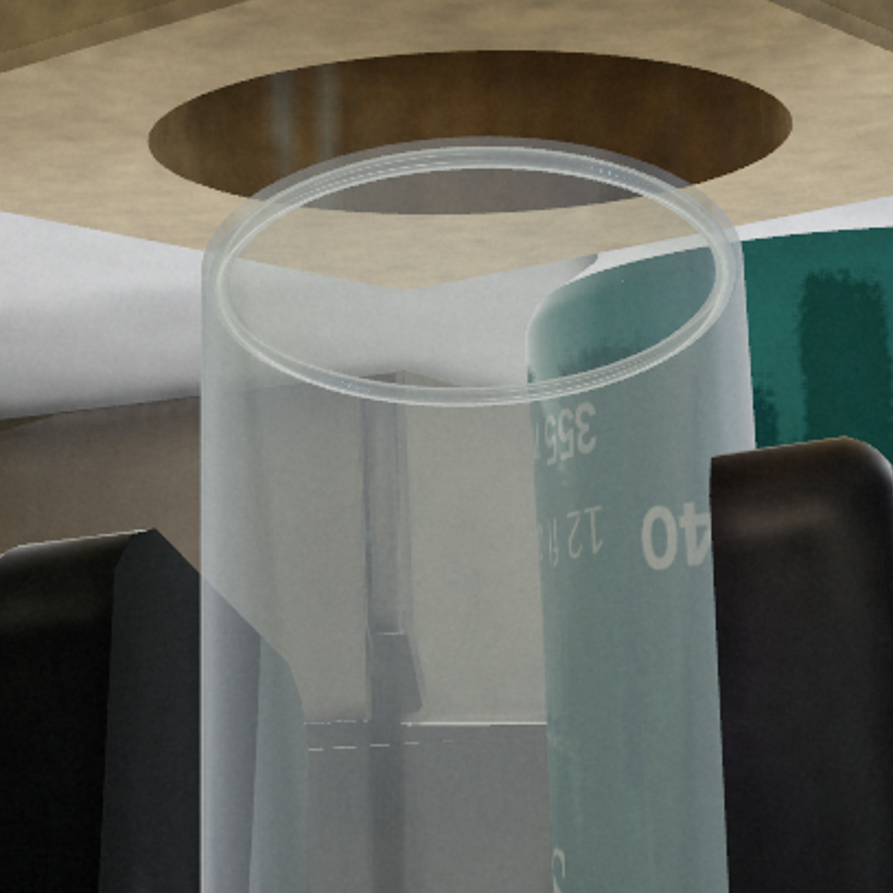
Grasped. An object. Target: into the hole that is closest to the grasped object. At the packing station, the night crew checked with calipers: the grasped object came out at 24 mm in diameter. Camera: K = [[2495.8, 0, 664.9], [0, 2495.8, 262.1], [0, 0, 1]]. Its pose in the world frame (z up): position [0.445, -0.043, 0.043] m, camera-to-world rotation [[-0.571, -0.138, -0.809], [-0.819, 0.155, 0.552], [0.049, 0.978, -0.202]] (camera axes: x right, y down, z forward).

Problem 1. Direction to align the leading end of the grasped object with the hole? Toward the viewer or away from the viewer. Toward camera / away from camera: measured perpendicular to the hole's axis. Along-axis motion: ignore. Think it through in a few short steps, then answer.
Leading end at [474, 277], hole at [473, 142]
Gap along the axis ≈ 5.4 mm
Pushed straight in, it lands at [470, 160]
Its miss has a component of 17.7 px away from the viewer
Scale that way ≈ 5.59 px/mm
Offset = 17.7 / 5.59 = 3.2 mm
Final answer: toward
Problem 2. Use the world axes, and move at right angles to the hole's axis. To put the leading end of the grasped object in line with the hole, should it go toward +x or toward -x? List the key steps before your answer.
Move to the right ≈ 0.2 mm, along [-0.63, -0.78, 0.00]
Move away from the viewer ≈ -3.2 mm, along [-0.78, 0.63, 0.00]
x: 0.2 × -0.63 + -3.2 × -0.78 = 2.4 mm
Final answer: +x
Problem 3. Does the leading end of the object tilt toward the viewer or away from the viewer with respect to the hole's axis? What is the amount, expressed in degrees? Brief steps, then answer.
If it were straight, the object would be seen about 79° from end-on
It's seen about 62° from end-on
Its rear end leans 79 - 62 = 17° toward the viewer, so its leading end points away from the viewer
Final answer: 17° away
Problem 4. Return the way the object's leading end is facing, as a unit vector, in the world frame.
[-0.23, 0.18, -0.96]
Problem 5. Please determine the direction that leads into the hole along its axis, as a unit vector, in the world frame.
[0.00, 0.00, -1.00]
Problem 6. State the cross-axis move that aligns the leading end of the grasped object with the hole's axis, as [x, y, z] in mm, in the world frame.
[2.4, -2.1, 0.0]
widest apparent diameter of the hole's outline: 644 px
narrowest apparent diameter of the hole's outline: 163 px
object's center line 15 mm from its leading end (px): [485, 593]
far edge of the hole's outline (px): [475, 214]
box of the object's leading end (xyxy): [201, 136, 740, 394]
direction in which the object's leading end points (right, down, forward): [-0.07, -0.88, 0.48]
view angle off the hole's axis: 75°
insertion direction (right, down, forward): [-0.05, -0.98, 0.20]
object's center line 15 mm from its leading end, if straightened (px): [486, 616]
